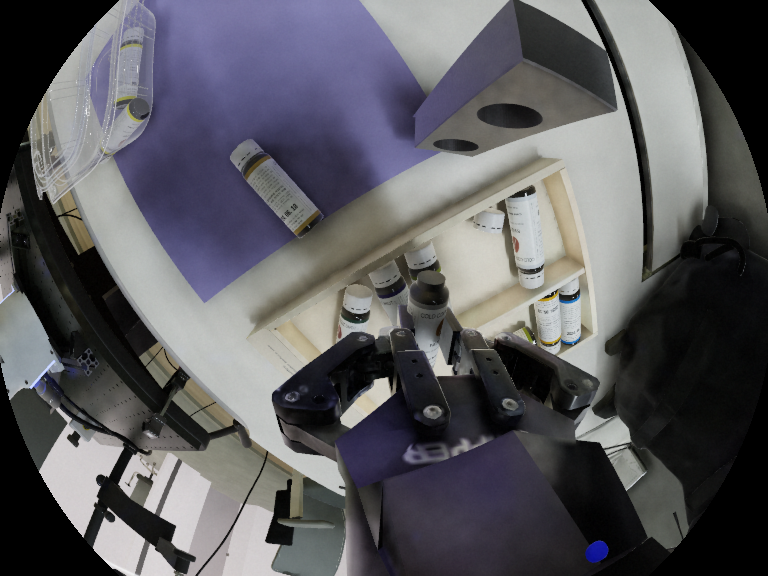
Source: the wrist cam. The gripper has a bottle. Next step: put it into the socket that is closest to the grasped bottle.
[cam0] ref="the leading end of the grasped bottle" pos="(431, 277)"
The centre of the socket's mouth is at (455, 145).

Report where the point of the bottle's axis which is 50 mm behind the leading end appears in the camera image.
(421, 342)
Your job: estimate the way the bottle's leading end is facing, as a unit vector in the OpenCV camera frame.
[0.03, -0.85, -0.53]
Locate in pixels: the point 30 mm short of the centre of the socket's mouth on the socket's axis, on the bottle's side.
(453, 199)
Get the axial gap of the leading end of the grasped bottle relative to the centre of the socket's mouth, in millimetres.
73.4 mm
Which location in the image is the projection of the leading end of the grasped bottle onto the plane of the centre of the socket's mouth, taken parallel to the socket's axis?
(440, 145)
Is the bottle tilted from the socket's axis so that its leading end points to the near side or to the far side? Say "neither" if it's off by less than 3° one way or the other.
Near side
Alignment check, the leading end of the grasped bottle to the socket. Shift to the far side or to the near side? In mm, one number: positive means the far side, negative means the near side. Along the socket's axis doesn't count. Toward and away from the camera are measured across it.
-1.3
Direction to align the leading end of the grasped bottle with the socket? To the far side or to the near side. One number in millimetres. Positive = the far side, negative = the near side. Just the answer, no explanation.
-1.3
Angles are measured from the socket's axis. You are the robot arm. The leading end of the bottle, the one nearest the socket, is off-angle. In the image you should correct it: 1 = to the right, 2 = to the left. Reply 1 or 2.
2
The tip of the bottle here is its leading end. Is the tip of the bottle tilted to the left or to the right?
The tip is tilted to the right.
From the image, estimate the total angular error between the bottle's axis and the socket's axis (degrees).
17°
